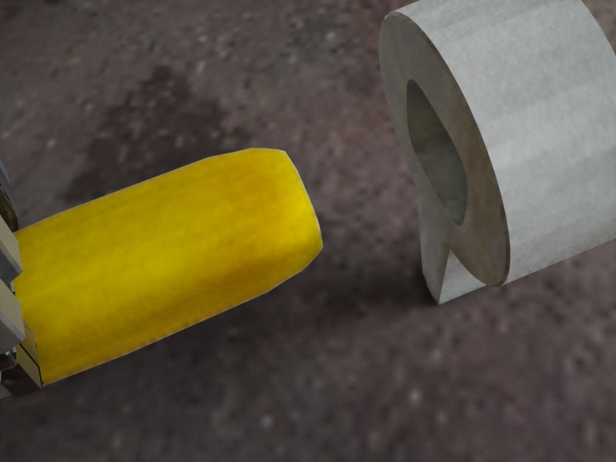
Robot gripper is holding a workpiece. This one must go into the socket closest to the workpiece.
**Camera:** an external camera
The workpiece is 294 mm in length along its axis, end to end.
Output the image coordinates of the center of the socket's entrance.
(434, 154)
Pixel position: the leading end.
(307, 198)
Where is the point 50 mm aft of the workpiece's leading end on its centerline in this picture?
(114, 276)
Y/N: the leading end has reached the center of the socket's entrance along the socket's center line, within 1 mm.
No
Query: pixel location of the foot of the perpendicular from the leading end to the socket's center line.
(311, 205)
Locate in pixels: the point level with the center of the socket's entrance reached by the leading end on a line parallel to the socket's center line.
(427, 149)
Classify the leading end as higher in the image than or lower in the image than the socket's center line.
Higher
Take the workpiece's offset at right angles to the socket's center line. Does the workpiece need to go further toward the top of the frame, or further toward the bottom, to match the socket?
Further toward the bottom
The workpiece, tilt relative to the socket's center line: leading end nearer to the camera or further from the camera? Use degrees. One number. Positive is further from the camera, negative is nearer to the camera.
0
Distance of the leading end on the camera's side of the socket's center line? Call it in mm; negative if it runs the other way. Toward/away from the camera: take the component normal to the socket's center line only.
-4
